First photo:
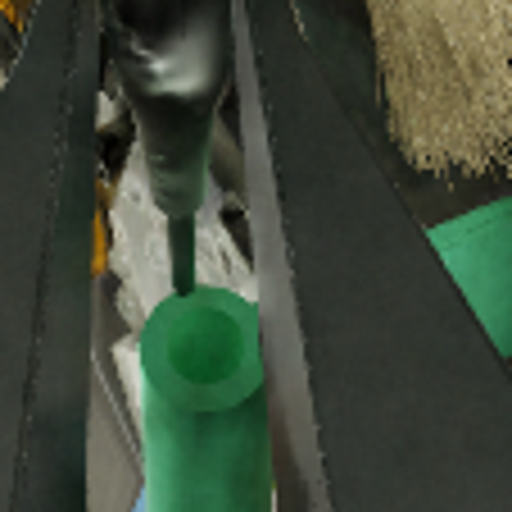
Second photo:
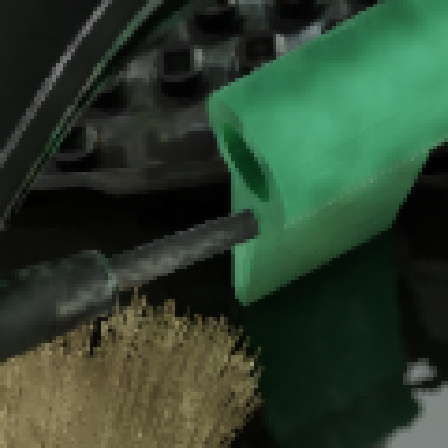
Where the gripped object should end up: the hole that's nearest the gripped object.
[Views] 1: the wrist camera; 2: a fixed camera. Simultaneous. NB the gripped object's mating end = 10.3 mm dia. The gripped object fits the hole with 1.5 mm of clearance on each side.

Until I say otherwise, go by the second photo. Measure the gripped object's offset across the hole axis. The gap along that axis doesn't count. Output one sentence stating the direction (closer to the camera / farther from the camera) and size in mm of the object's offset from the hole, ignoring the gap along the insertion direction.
The object is 3 mm closer to the camera.

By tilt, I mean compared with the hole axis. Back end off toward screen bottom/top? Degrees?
Toward screen top, 8°

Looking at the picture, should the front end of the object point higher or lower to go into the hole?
higher

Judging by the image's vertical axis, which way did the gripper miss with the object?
Down

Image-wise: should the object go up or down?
Up

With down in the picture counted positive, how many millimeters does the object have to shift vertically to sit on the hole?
-8 mm
